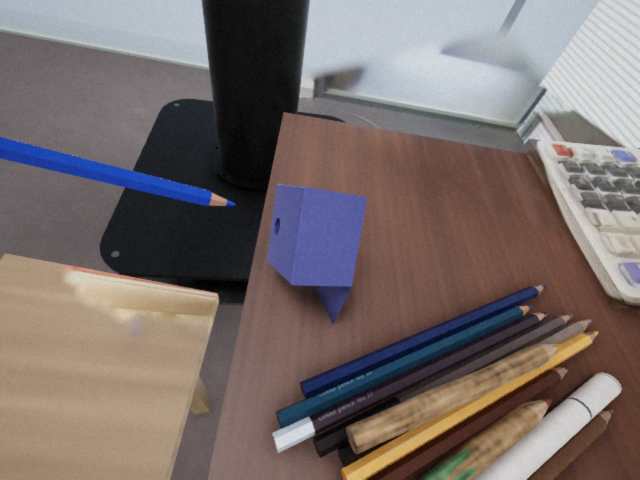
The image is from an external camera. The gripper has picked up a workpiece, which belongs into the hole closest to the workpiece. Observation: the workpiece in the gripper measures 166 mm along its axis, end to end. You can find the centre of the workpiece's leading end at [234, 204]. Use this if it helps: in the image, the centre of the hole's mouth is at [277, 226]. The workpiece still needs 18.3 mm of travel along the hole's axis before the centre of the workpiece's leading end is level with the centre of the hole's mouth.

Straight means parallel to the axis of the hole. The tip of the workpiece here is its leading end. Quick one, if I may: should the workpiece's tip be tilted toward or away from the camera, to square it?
Toward

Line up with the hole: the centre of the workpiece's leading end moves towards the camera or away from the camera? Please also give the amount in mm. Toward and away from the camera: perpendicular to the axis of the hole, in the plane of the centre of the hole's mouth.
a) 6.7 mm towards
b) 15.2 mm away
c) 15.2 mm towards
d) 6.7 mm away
a

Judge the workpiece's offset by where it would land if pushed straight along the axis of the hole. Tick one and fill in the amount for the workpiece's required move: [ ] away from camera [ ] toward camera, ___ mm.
Toward camera, 6.7 mm

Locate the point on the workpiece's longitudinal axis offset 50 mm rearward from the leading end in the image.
[100, 172]

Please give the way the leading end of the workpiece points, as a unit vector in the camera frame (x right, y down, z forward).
[0.84, 0.18, 0.52]

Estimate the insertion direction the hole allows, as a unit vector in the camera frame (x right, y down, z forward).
[0.90, 0.08, 0.43]

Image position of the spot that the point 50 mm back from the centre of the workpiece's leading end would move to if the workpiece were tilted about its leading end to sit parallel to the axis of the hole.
[100, 187]

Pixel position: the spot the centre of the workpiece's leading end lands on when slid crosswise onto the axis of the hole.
[235, 221]

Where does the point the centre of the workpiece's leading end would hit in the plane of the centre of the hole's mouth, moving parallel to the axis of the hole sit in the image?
[274, 209]
